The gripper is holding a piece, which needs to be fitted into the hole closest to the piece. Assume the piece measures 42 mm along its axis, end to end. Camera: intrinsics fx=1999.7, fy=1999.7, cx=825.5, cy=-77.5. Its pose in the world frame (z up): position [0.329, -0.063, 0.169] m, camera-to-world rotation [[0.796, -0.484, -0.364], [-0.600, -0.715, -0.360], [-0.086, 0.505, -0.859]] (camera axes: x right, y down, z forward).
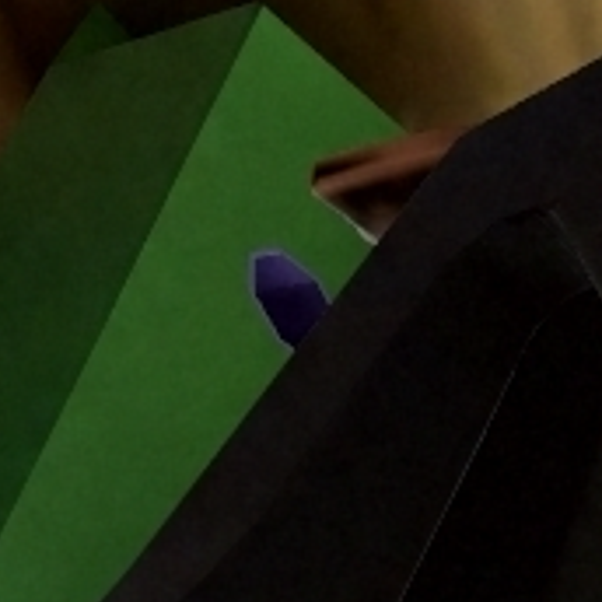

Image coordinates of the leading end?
(332, 211)
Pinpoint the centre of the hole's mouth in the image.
(298, 309)
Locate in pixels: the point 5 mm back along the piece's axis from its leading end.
(391, 196)
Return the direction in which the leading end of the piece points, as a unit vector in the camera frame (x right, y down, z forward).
[-0.83, 0.25, 0.50]
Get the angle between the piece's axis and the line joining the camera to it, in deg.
44°
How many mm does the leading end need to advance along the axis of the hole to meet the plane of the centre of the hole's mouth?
8 mm
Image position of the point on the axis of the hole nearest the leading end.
(384, 292)
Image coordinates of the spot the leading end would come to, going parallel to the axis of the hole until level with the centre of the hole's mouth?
(246, 231)
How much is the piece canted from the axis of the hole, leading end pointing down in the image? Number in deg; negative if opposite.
1
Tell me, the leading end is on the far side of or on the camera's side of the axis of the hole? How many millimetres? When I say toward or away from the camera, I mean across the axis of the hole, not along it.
Camera's side, 3 mm
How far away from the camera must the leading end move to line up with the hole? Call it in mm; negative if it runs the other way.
3
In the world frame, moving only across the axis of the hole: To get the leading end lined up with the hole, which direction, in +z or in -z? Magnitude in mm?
+z, 1 mm
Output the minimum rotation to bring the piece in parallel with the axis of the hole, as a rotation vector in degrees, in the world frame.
[0, -1, 0]
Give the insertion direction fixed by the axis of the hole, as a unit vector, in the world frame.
[-0.96, 0.14, -0.25]
